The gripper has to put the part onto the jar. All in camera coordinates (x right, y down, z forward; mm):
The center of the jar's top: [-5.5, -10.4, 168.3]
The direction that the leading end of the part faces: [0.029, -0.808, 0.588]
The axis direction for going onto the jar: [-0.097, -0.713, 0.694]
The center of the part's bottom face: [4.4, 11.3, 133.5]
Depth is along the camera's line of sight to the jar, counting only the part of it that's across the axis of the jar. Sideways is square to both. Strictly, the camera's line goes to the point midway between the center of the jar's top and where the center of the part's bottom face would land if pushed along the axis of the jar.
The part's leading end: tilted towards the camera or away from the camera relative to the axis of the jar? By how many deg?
Towards, 8 degrees
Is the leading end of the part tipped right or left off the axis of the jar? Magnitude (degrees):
Right, 8 degrees
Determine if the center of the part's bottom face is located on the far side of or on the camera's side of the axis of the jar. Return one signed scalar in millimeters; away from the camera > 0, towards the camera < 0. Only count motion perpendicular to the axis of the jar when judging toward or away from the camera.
-9.3
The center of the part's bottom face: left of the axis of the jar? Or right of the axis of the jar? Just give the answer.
Right
